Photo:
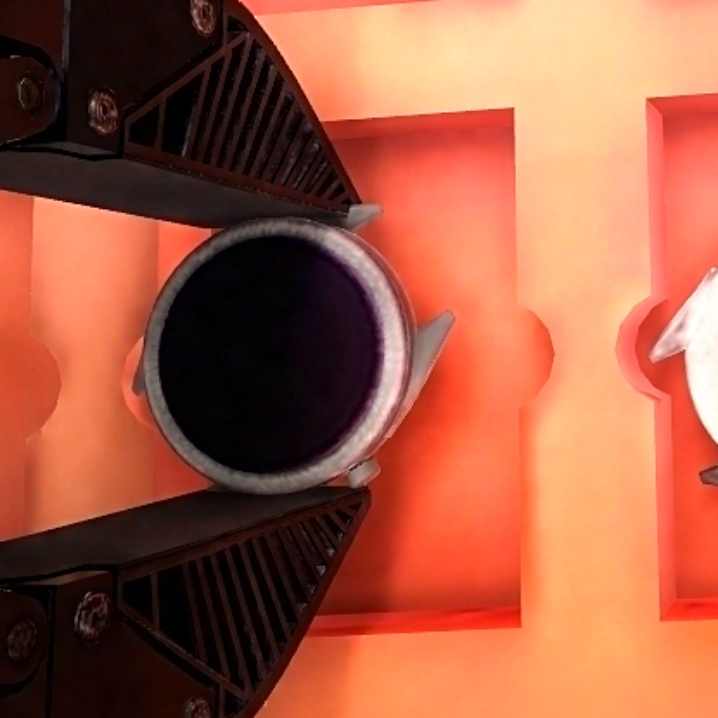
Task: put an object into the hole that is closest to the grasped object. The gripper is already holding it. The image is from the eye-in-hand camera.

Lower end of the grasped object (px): (299, 352)
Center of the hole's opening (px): (335, 372)
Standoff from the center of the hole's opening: 2 mm
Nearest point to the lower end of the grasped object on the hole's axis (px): (330, 372)
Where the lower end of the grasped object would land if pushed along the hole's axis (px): (304, 352)
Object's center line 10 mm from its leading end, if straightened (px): (268, 354)
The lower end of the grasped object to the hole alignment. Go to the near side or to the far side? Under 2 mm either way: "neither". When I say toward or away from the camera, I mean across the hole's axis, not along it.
Near side
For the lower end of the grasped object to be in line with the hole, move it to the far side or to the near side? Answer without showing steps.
Near side
